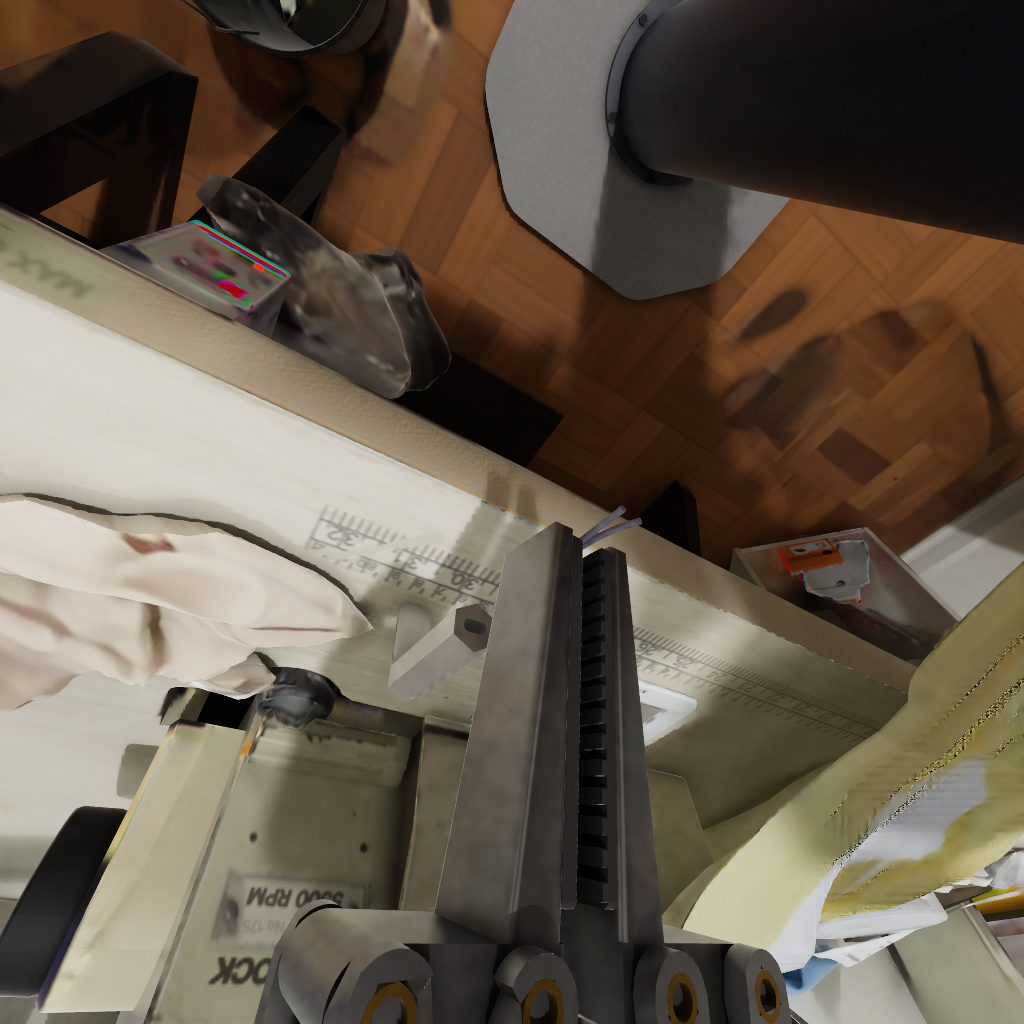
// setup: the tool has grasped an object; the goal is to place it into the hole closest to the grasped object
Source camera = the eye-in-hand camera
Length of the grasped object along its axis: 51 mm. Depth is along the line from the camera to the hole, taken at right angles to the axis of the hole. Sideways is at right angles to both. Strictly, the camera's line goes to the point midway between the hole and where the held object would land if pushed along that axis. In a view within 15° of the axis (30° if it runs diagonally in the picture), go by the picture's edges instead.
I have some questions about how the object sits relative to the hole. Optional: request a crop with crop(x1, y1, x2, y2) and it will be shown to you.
crop(430, 580, 530, 680)
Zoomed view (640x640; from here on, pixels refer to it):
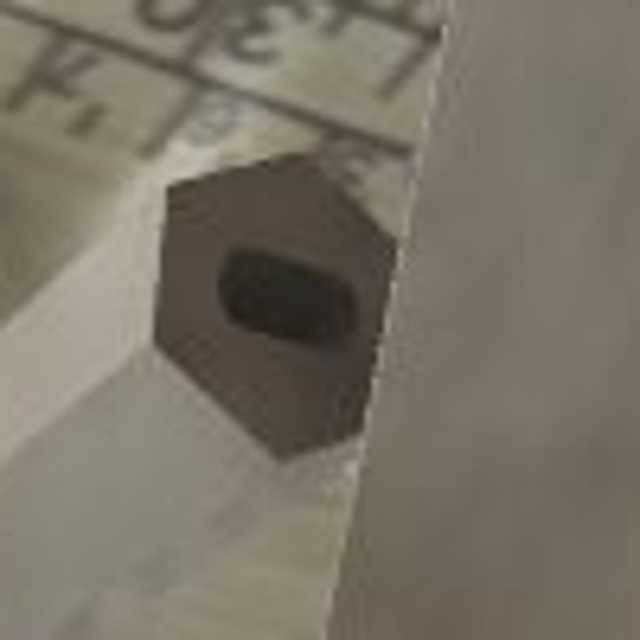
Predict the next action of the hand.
Shift the object 0.23 cm farther from the camera. Then guide it straight in.
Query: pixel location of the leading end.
(427, 201)
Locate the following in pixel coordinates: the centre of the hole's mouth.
(290, 300)
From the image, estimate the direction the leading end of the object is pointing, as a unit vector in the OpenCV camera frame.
[-0.54, 0.54, 0.64]
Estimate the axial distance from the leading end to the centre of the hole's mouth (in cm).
1.47 cm
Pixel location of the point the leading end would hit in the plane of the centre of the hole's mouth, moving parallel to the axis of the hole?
(261, 330)
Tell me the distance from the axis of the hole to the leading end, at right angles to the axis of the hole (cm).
0.23 cm
